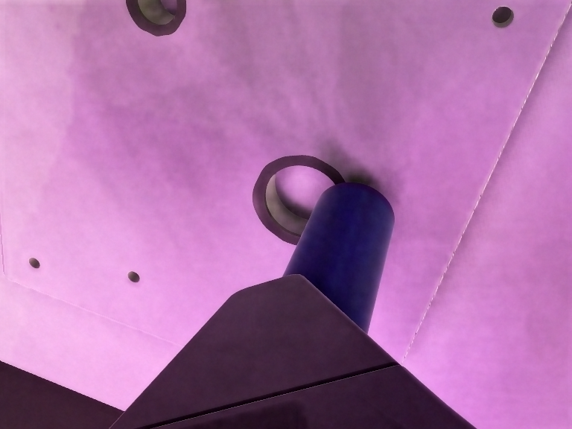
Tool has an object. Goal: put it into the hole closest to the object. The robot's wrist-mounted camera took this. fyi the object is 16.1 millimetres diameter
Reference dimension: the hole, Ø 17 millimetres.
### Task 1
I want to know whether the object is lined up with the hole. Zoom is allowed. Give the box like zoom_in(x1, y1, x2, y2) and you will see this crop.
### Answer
zoom_in(160, 70, 500, 410)
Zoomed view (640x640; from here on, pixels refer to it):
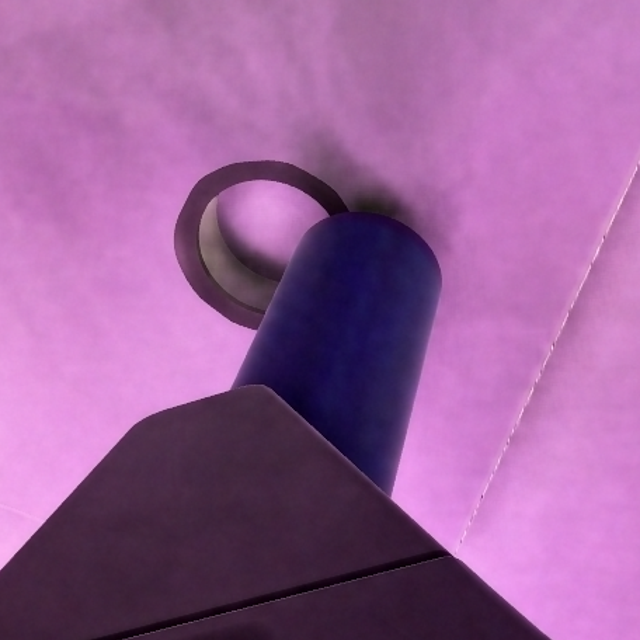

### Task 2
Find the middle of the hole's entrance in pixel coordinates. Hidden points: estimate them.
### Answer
(268, 250)

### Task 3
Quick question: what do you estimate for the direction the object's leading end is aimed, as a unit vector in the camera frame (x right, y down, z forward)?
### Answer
[0.29, -0.55, 0.78]

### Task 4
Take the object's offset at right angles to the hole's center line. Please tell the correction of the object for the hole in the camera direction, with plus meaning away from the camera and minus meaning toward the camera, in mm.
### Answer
+4.8 mm

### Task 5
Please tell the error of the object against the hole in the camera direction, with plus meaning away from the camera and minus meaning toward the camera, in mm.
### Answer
-4.8 mm

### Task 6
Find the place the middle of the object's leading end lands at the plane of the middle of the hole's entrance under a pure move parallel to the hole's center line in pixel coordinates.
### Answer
(373, 256)

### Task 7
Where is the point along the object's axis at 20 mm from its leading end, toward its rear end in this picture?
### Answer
(323, 395)

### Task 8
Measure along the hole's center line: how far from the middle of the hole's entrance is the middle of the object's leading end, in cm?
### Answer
0.42 cm

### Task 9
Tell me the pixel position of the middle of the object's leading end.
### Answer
(366, 274)

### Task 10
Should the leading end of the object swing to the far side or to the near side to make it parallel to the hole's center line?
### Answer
far side
